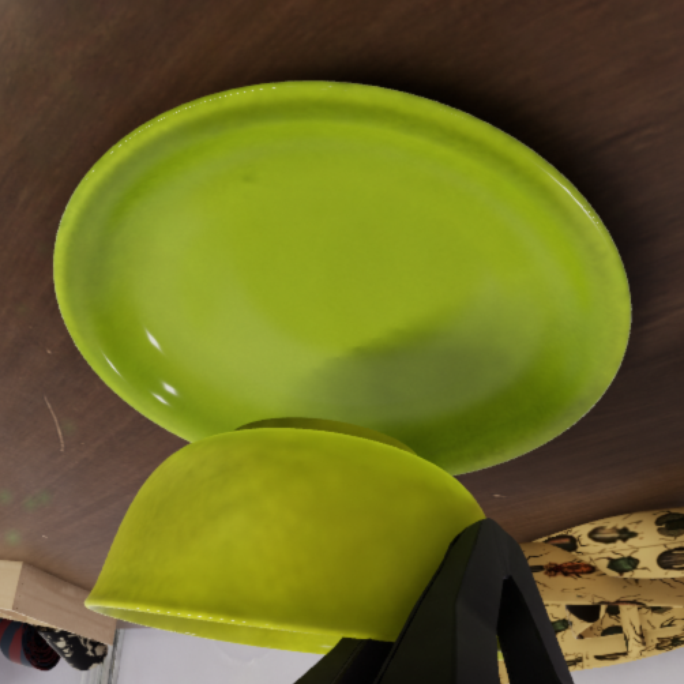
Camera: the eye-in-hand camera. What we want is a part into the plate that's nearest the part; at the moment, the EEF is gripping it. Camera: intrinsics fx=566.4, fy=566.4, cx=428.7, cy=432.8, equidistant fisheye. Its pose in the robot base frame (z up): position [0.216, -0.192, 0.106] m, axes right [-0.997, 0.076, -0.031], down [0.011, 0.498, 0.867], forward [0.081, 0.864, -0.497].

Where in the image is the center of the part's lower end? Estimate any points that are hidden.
x=322, y=461
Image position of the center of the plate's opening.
x=330, y=358
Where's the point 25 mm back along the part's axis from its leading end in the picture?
x=312, y=549
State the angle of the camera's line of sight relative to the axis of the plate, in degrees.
54
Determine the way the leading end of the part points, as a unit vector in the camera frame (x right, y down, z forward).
[0.05, -0.91, 0.42]
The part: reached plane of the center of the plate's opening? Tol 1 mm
No
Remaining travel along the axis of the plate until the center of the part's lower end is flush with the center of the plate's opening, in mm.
18 mm
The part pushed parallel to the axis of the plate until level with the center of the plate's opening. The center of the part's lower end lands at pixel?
x=330, y=408
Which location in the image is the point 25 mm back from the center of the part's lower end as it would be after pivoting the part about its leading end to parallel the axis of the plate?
x=312, y=546
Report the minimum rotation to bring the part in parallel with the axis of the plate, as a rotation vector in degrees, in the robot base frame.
[5, -1, 0]
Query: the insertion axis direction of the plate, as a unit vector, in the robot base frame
[0.00, 0.00, -1.00]
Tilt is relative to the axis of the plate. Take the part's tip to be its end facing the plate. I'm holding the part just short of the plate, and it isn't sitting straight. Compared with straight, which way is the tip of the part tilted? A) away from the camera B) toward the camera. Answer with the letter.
B
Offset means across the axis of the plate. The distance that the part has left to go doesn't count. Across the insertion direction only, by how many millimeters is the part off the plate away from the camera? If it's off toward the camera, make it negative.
+24 mm
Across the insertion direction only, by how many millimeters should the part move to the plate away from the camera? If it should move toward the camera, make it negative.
-24 mm
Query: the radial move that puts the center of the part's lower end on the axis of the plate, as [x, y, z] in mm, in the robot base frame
[-5.4, -23.7, 0.0]
